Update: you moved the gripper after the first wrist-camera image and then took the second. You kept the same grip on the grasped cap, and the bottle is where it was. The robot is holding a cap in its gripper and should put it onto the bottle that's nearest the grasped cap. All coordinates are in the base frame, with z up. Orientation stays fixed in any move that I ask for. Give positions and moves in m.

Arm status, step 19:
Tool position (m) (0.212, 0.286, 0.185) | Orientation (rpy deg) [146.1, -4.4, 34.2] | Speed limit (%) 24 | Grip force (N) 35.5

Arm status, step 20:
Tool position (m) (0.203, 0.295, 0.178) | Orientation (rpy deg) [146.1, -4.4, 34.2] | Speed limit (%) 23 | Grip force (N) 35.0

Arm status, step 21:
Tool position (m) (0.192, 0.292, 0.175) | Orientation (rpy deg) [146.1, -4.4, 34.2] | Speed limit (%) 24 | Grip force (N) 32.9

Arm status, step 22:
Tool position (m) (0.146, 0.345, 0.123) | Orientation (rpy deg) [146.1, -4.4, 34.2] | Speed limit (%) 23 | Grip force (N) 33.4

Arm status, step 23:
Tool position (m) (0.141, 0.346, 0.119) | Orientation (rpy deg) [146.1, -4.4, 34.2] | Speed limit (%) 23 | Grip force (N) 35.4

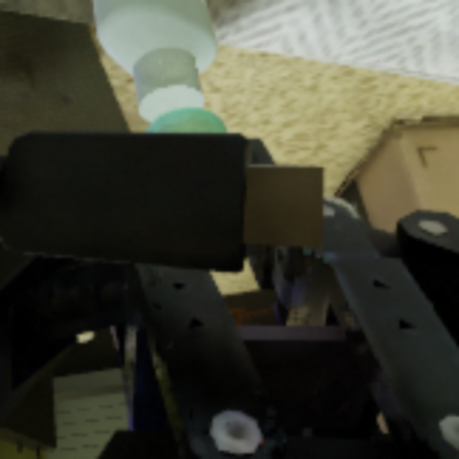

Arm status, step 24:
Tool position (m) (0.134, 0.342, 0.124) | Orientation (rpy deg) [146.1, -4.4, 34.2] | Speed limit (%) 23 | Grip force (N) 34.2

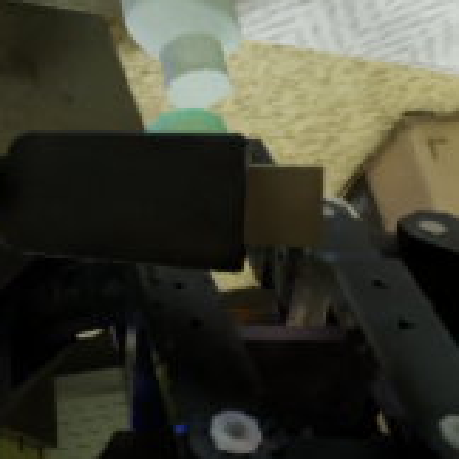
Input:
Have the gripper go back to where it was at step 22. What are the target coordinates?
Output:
(0.146, 0.345, 0.123)
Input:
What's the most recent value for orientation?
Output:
[146.1, -4.4, 34.2]
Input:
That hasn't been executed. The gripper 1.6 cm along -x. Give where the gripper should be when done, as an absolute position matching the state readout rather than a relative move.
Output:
(0.118, 0.342, 0.124)
